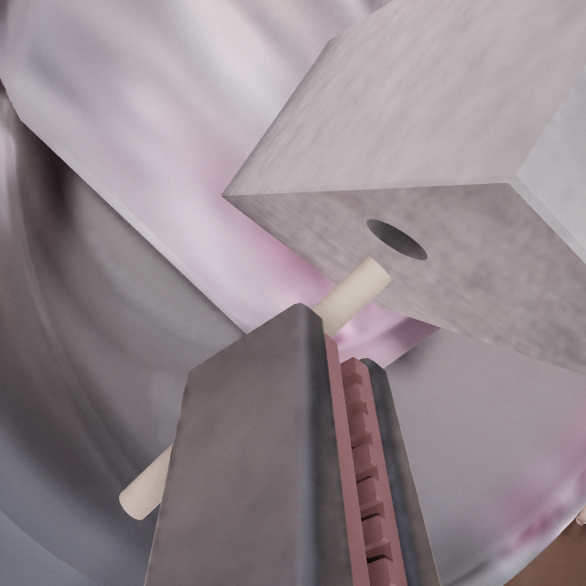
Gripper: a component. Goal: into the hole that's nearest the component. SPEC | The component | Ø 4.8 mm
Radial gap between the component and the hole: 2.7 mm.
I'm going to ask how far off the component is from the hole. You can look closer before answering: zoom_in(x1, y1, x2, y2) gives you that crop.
zoom_in(280, 170, 470, 360)
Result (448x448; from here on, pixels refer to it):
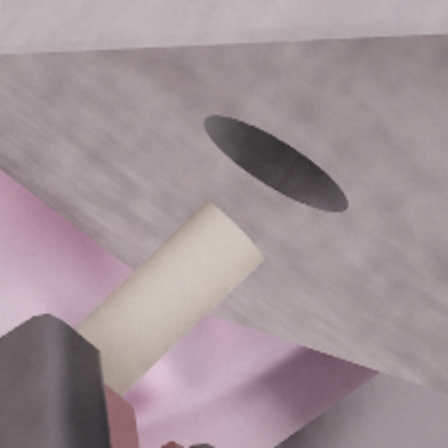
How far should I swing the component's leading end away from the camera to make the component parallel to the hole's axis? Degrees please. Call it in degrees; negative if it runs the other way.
5
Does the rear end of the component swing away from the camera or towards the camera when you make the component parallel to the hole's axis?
Towards
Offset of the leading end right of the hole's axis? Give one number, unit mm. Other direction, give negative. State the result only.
0
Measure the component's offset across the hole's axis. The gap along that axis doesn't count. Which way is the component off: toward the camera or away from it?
Toward the camera, 2 mm.
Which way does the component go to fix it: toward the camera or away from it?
Away from the camera, 2 mm.
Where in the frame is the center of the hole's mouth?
[274, 164]
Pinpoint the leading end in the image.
[234, 230]
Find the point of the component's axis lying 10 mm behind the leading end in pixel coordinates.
[111, 348]
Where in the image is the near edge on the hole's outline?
[287, 144]
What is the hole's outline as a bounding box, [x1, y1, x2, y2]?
[203, 115, 348, 212]
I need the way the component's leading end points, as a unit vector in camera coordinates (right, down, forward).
[0.72, -0.69, -0.02]
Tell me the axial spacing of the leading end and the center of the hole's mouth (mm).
5 mm
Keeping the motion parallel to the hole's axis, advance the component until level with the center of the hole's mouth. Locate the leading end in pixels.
[282, 157]
